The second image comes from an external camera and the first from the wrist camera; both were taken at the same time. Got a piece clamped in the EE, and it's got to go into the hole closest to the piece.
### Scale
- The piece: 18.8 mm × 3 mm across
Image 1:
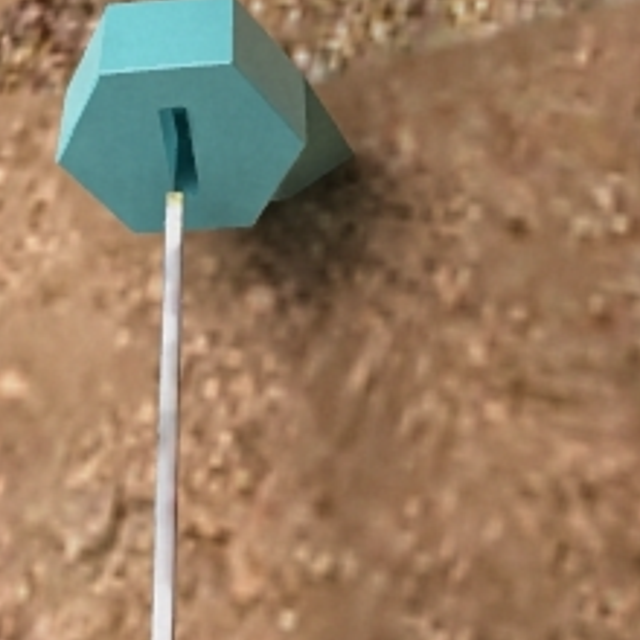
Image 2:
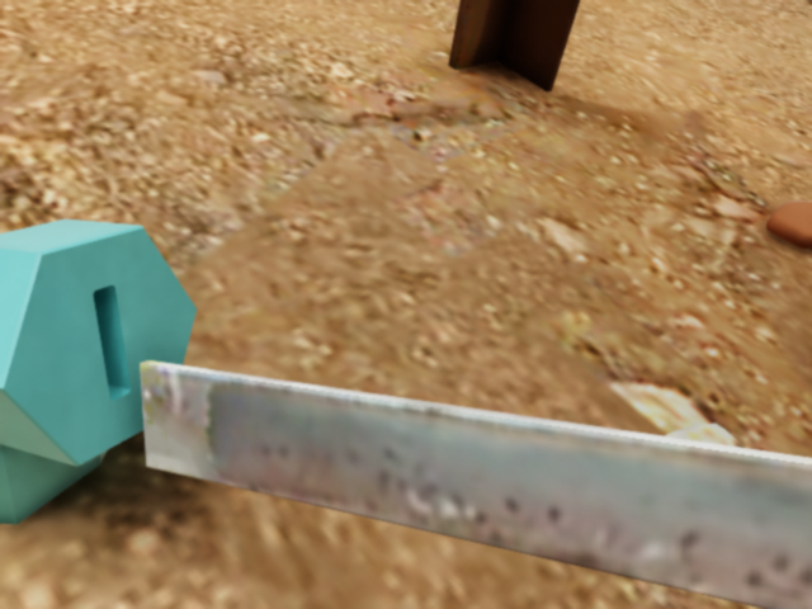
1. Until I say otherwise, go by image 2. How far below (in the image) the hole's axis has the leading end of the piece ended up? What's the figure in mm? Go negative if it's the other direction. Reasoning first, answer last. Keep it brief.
Leading end at (147, 413), hole at (112, 343)
Gap along the axis ≈ 8.5 mm
Pushed straight in, it lands at (113, 405)
Its miss has a component of 60.7 px down in the image
Scale that way ≈ 5.69 px/mm
Offset = 60.7 / 5.69 = 10.7 mm
So: 10.7
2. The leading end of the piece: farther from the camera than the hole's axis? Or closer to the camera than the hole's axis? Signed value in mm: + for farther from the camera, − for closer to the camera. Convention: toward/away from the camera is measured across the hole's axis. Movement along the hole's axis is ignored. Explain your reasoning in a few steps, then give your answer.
Image 2: leading end at (147, 413), hole at (112, 343)
Image 1: leading end at (175, 232), hole at (179, 153)
Let g be the gap along the axis, d the offset away from image 2's camera, and s the offset downward in image 2
s ≈ 10.7 mm
In image 2 it looks 8.2 mm out along the axis: 0.68 g + 0.73 d - 0.04 s = 8.2
In image 1 it looks -0.1 mm across the axis (right is positive): 0.94 d - 0.35 s = -0.1
Solving: g = 8.5 mm, d = 3.9 mm
So: 3.9
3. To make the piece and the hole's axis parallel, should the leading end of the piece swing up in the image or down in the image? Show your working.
Leading end at (147, 413)
50 mm back along its center line: (401, 461)
If it were straight, that would be at (399, 472)
The difference has a component of 11.5 px up in the image
At about 7.01 px/mm, that's 11.5 / 7.01 = 1.6 mm
Its rear end leans asin(1.6 / 50) = 2° that way, so its leading end points down in the image
So: up
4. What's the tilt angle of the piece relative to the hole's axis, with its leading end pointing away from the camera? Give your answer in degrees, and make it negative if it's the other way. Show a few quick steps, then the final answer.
Leading end at (147, 413)
50 mm back along its center line: (401, 461)
If it were straight, that would be at (399, 472)
The difference has a component of 0.7 px farther from the camera
At about 3.01 px/mm, that's 0.7 / 3.01 = 0.2 mm
Its rear end leans asin(0.2 / 50) = 0° that way
So: 0
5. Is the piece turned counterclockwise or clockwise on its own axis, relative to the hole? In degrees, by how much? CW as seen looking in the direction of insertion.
clockwise, 7 deg
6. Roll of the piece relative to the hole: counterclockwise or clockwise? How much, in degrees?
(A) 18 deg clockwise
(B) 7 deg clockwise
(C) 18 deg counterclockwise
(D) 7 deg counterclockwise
B
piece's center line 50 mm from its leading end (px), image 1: (169, 449)
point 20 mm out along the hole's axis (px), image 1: (175, 229)
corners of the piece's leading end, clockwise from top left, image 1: (166, 191), (184, 191), (183, 270), (167, 270)
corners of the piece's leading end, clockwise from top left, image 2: (138, 363), (151, 359), (157, 462), (144, 467)
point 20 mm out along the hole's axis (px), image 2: (198, 359)
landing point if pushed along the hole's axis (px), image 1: (176, 200)
